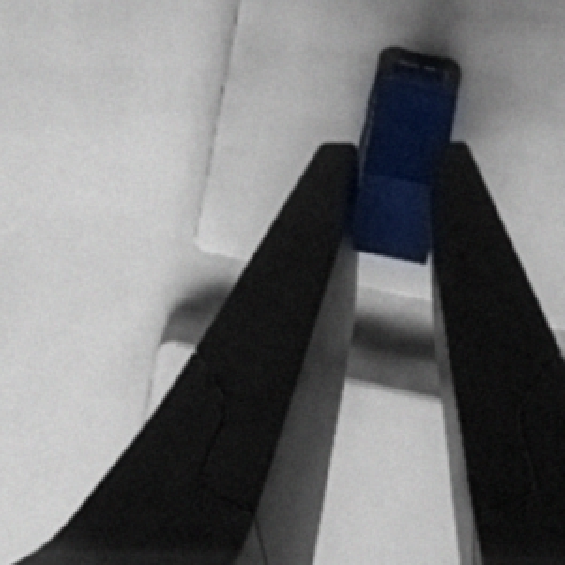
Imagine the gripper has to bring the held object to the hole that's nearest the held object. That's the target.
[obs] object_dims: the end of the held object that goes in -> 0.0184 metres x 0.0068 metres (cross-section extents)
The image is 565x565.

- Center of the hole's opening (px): (404, 130)
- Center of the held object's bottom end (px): (406, 131)
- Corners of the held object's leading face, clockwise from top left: (394, 62), (445, 72), (418, 199), (368, 189)
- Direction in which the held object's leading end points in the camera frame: [0.05, -0.27, 0.96]
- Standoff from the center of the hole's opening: 0.8 mm
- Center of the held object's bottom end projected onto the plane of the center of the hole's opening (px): (406, 128)
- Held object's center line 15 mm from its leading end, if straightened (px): (399, 186)
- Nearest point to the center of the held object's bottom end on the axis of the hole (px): (404, 133)
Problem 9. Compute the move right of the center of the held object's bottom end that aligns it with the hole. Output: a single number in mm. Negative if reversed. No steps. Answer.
-0.2
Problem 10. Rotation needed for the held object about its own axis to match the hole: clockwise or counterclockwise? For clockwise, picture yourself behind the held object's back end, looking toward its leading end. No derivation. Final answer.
Clockwise
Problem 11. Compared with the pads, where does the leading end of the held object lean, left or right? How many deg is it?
0 degrees
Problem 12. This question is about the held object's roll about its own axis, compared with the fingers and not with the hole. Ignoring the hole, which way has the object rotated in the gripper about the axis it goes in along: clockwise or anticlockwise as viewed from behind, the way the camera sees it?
clockwise
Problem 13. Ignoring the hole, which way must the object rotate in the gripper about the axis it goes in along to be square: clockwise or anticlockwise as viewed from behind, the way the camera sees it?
anticlockwise
